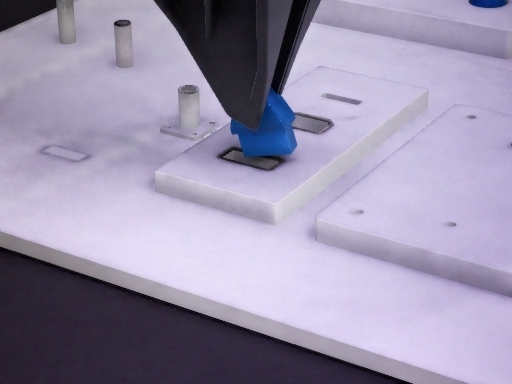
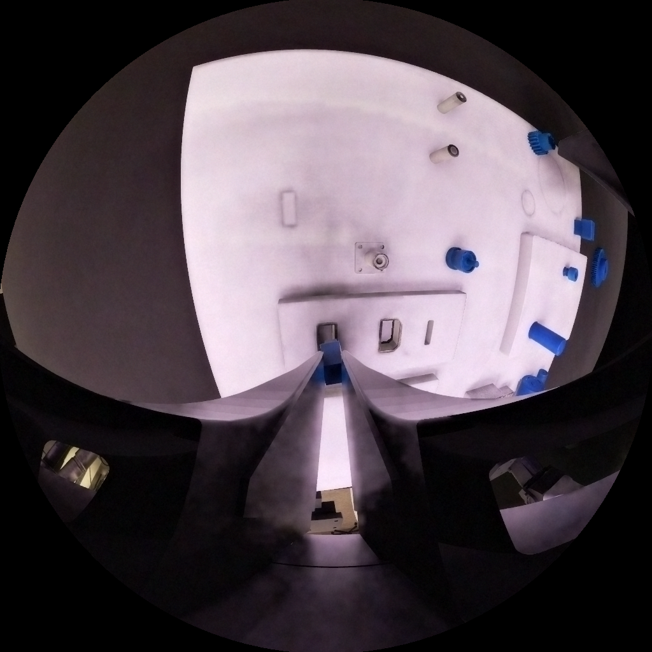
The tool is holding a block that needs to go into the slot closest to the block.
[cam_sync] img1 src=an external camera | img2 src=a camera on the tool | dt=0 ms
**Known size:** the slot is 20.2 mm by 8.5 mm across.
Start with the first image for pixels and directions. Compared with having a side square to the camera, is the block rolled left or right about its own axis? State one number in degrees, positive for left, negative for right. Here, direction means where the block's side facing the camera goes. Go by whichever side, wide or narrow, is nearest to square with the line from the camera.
29.7

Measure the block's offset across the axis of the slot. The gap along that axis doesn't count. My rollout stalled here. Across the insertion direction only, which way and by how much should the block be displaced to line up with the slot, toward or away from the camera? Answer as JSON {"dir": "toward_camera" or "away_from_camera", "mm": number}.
{"dir": "away_from_camera", "mm": 1}

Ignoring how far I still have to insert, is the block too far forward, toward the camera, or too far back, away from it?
It's too far forward.

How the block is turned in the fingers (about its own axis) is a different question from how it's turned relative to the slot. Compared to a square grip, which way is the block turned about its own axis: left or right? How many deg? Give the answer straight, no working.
8.9 degrees right

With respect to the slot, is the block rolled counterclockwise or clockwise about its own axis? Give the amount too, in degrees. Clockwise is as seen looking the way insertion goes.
8.6 degrees counterclockwise

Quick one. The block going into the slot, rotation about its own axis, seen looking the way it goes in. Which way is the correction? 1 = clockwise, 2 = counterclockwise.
1

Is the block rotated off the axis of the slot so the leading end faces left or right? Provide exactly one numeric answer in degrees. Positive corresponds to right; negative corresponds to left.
14.3

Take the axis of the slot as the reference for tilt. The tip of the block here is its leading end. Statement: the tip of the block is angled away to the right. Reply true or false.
true
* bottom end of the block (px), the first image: (270, 151)
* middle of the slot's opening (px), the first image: (250, 158)
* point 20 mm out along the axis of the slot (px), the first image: (249, 106)
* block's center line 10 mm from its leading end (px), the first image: (263, 126)
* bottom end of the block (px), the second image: (333, 355)
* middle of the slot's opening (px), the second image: (327, 342)
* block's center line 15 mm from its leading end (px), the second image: (333, 365)
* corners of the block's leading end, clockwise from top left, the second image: (324, 340), (336, 338), (342, 368), (330, 370)
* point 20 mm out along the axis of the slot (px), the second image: (333, 361)
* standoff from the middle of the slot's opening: 3 mm
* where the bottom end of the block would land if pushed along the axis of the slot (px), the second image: (332, 352)
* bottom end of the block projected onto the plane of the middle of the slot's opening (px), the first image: (271, 159)

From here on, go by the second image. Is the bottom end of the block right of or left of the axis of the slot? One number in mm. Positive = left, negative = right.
-1

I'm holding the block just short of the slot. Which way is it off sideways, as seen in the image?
Right.
